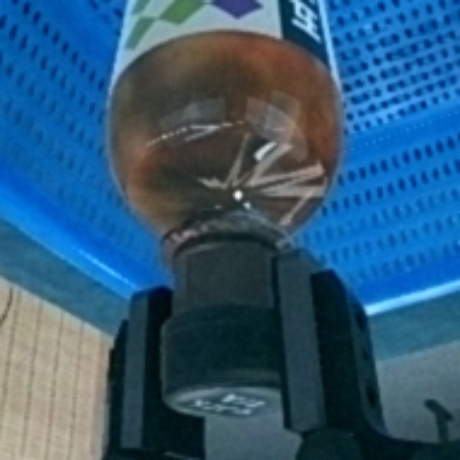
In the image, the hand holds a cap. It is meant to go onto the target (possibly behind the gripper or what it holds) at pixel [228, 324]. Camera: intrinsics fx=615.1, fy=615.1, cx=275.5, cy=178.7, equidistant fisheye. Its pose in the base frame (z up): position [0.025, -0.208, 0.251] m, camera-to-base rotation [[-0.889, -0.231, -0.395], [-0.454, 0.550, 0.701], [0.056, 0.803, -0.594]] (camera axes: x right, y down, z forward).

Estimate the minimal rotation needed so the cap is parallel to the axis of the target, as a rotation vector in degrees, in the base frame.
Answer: [1, 1, 0]
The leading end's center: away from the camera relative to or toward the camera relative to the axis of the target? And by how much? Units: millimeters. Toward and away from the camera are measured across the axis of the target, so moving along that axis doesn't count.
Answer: toward, 3.3 mm
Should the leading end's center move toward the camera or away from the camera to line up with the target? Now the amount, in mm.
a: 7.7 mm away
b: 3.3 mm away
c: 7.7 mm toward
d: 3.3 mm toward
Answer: b
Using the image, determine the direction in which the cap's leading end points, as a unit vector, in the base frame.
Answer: [0.01, -0.02, -1.00]
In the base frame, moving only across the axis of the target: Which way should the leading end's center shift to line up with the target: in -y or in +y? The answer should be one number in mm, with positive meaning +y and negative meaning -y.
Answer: 3.4
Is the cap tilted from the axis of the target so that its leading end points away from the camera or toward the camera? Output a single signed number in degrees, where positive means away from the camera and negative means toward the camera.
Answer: -1.4
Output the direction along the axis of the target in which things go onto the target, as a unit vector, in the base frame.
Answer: [0.00, 0.00, -1.00]
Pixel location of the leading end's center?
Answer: (231, 330)
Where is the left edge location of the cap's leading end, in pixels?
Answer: (162, 331)
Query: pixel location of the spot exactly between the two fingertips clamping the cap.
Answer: (234, 311)
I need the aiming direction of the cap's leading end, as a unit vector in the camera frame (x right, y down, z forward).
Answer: [-0.06, -0.82, 0.57]
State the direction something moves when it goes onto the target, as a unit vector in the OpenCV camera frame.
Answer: [-0.06, -0.80, 0.59]
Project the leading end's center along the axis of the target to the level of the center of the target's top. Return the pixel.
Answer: (231, 318)
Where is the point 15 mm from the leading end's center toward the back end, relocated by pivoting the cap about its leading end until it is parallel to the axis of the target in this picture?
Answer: (233, 397)
